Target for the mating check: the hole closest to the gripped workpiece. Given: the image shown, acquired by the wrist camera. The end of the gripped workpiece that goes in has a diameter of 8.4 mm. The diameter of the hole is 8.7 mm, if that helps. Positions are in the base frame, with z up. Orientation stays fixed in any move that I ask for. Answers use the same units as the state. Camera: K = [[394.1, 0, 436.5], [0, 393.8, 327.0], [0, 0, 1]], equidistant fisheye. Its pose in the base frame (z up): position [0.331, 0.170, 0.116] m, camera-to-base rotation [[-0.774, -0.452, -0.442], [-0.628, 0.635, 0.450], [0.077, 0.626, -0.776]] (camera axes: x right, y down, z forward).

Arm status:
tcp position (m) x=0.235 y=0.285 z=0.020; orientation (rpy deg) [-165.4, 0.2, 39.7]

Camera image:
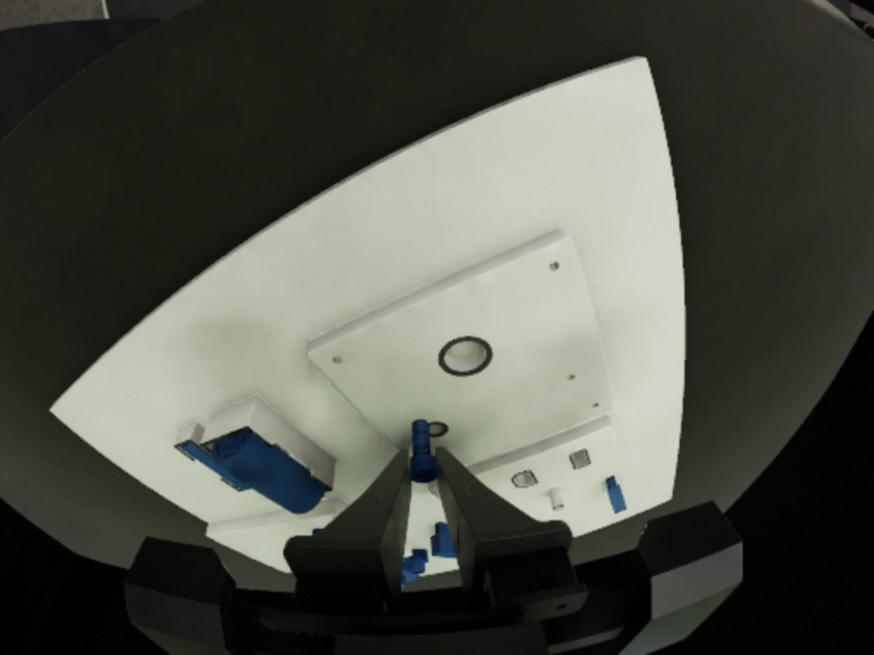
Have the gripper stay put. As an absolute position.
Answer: x=0.235 y=0.285 z=0.020
